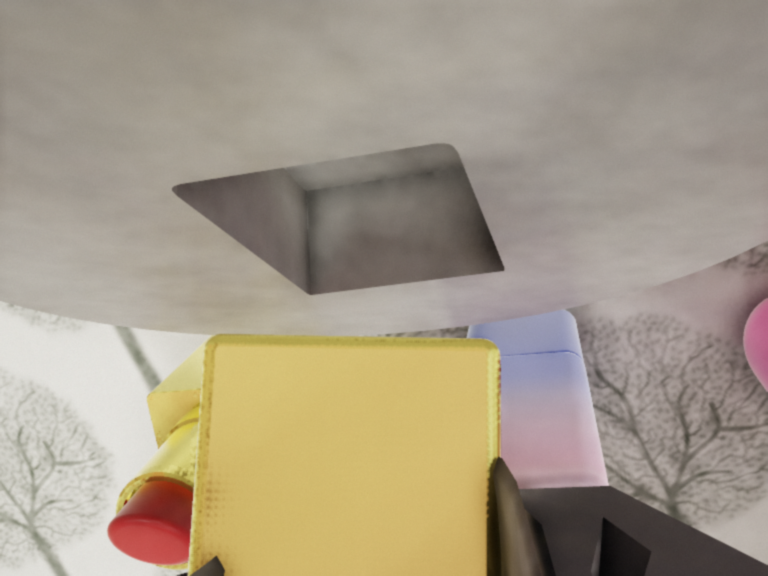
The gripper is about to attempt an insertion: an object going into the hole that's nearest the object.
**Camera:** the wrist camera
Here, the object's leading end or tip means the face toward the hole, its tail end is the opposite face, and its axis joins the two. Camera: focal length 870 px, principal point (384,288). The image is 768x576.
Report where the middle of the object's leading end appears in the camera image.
(363,364)
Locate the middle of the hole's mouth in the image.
(364,236)
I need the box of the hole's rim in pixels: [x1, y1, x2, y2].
[164, 140, 505, 295]
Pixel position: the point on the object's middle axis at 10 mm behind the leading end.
(360,479)
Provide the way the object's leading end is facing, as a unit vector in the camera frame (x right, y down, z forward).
[0.02, -0.97, 0.22]
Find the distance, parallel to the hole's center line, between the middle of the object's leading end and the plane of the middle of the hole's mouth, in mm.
12.1 mm
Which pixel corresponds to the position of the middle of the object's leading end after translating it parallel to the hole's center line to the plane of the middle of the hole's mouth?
(356,236)
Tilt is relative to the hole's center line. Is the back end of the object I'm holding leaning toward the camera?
No.
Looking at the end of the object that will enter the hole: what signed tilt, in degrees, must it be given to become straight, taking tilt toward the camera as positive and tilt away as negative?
-3°
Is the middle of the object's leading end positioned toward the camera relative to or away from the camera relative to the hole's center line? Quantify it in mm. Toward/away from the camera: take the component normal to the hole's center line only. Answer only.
0.0 mm
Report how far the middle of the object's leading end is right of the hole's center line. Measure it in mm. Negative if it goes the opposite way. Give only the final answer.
-0.7
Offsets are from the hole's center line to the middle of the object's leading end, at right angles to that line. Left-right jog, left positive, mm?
-0.7 mm
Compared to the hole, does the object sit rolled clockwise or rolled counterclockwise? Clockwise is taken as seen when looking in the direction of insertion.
Clockwise
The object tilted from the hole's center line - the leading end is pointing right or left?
Right
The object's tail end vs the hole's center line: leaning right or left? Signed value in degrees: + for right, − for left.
-5
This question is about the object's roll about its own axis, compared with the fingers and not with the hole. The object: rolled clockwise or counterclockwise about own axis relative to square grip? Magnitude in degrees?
2 degrees counterclockwise
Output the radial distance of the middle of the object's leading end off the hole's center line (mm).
0.7
